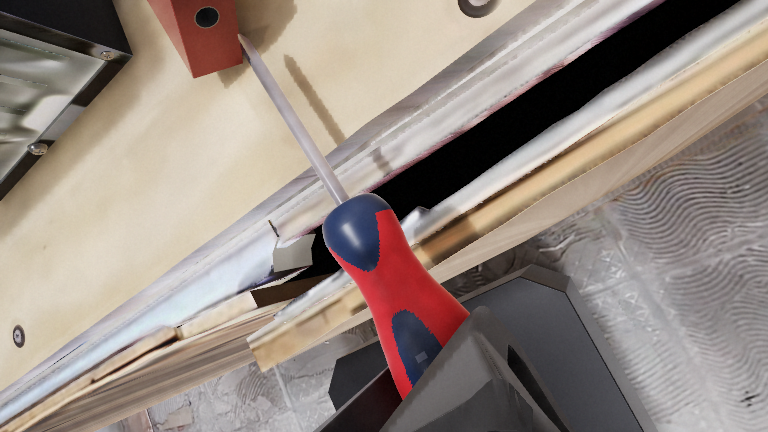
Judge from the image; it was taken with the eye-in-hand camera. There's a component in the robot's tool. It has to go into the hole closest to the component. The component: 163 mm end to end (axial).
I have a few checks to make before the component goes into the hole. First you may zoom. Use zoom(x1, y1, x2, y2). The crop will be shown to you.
zoom(160, 0, 280, 120)
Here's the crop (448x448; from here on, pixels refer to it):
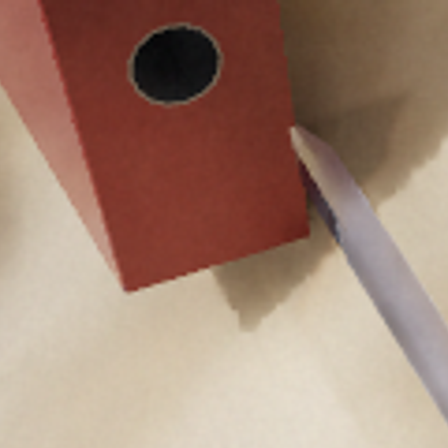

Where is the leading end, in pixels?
(294, 128)

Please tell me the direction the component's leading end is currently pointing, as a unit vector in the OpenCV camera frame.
[-0.53, -0.81, 0.25]

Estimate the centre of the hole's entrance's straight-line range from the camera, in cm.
16.8 cm

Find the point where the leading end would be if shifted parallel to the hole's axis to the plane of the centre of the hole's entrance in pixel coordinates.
(250, 61)

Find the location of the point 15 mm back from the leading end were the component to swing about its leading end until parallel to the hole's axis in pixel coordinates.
(371, 247)

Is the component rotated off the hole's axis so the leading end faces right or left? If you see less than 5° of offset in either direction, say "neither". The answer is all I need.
neither

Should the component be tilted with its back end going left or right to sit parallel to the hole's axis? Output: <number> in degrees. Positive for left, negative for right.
-1

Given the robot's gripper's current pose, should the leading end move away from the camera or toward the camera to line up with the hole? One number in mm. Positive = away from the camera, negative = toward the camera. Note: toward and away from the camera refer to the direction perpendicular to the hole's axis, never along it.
-3.7

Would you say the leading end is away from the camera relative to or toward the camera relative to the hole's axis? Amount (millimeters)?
Away, 3.7 mm
